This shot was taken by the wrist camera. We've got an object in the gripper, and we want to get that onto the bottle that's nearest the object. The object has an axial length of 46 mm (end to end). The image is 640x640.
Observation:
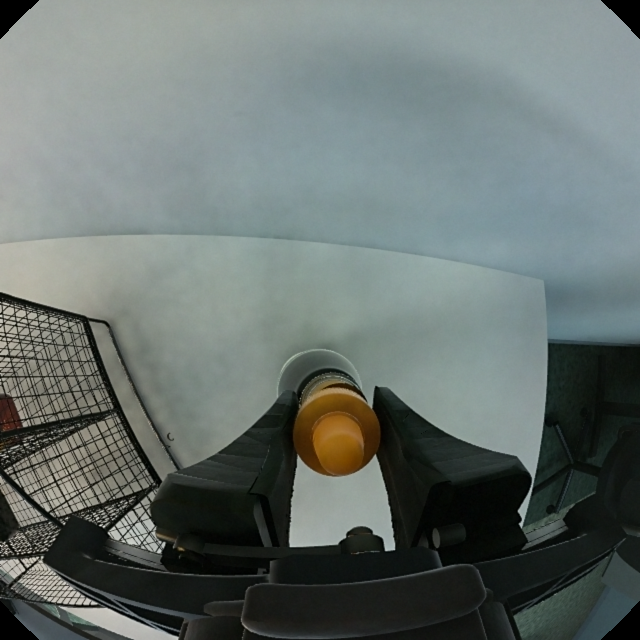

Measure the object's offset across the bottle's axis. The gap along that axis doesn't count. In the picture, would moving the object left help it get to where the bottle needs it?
No

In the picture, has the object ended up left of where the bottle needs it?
Yes

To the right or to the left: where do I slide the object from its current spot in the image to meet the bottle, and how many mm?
To the right, 2.9 mm

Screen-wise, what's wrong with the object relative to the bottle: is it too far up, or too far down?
It's too far down on the screen.

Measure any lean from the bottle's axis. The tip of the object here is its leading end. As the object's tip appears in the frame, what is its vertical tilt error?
Tip tilted down

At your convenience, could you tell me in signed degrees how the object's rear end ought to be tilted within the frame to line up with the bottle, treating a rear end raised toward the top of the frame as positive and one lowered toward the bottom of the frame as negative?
-3.5°

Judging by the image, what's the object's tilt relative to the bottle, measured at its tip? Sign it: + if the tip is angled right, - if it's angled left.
7.3°

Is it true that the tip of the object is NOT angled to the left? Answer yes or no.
yes

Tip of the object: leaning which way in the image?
Right
